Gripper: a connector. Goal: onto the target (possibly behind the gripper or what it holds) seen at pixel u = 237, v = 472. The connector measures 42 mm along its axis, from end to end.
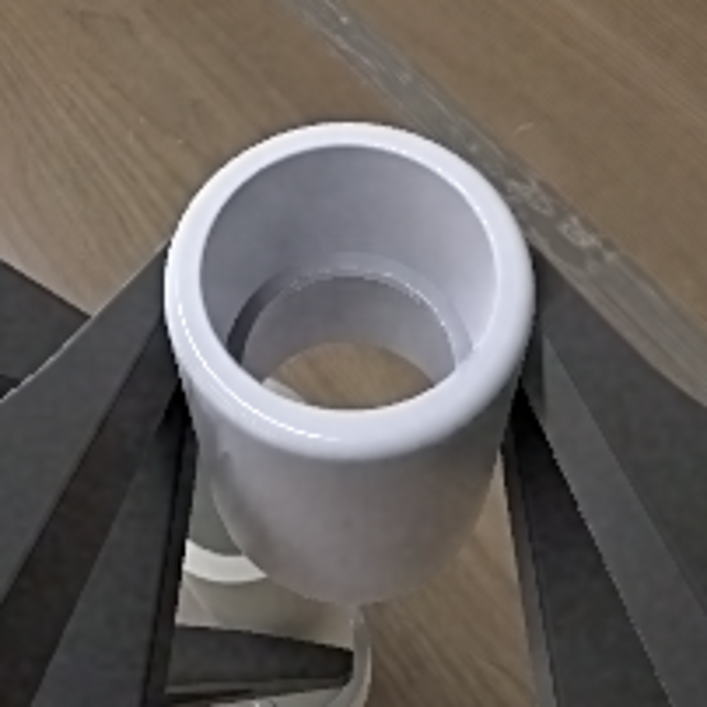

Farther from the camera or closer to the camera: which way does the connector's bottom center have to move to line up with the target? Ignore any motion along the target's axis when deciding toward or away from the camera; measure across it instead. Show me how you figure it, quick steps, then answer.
Bottom at [348, 448], target at [237, 472]
Gap along the axis ≈ 16.6 mm
Pushed straight on, it lands at [352, 487]
Its miss has a component of 46.8 px closer to the camera
Scale that way ≈ 8.04 px/mm
Offset = 46.8 / 8.04 = 5.8 mm
Answer: farther
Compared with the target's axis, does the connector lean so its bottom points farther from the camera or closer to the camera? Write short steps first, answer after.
If it were straight, the connector would be seen about 16° from end-on
It's seen about 21° from end-on
Its tail end leans 21 - 16 = 5° farther from the camera, so its bottom points closer to the camera
Answer: closer
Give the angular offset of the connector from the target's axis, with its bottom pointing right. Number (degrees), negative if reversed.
-3
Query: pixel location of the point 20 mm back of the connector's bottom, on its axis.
[348, 373]
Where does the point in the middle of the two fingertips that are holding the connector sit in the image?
[348, 273]
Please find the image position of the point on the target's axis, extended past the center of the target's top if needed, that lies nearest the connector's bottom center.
[222, 432]
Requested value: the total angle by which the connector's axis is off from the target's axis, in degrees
5
